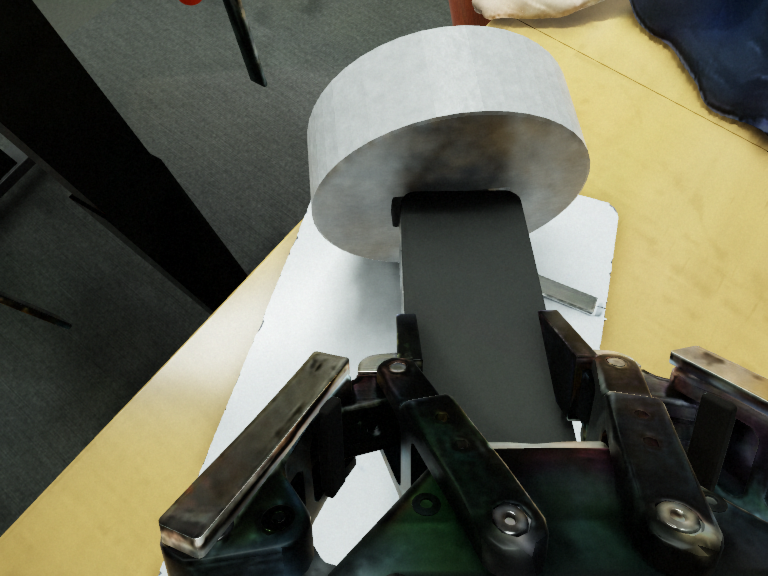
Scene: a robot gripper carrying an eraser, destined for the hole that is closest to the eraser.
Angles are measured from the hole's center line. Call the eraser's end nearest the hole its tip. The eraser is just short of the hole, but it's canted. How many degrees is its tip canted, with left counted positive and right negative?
-3°
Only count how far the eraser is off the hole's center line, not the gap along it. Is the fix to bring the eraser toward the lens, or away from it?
Away from the lens, 5.6 mm.
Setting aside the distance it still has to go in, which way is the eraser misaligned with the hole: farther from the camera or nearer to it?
Nearer
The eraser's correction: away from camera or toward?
Away from the camera.
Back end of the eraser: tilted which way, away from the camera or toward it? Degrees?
Toward the camera, 13°
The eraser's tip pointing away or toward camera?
away
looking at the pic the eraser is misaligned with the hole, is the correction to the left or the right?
to the left
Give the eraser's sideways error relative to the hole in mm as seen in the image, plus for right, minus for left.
+3.6 mm
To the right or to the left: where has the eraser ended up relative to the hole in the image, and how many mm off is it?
To the right, 3.6 mm
